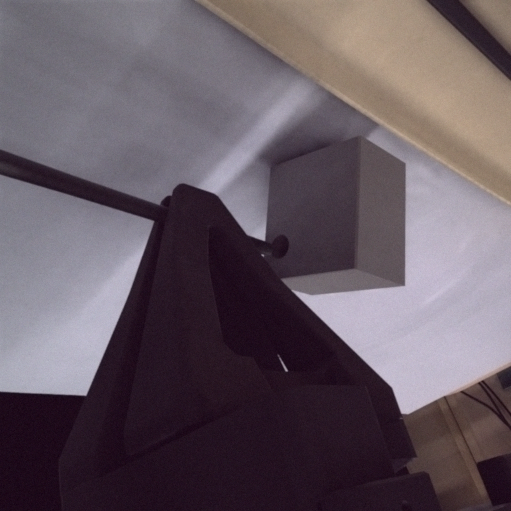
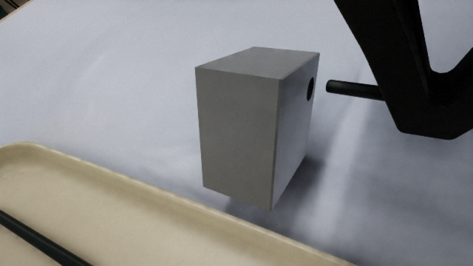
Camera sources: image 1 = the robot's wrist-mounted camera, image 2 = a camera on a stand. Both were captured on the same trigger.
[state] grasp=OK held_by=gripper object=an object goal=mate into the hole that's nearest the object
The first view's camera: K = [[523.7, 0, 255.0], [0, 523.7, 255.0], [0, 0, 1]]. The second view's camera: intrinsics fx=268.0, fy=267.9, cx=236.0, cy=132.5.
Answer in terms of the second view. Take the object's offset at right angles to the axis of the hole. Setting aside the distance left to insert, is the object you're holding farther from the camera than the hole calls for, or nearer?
Nearer
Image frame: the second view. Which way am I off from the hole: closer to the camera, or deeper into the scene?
Closer to the camera.
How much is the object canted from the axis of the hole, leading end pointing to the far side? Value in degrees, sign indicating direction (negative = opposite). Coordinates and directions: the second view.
1
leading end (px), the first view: (269, 249)
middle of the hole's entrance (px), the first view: (279, 246)
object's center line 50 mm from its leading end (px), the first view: (135, 205)
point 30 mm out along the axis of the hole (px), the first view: (209, 223)
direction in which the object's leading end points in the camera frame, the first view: [0.72, 0.22, 0.66]
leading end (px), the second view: (326, 85)
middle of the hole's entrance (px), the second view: (310, 89)
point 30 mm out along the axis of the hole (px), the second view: (409, 104)
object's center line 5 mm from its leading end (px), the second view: (342, 87)
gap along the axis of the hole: 5.4 mm
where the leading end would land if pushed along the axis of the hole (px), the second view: (310, 83)
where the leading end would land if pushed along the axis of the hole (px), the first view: (281, 253)
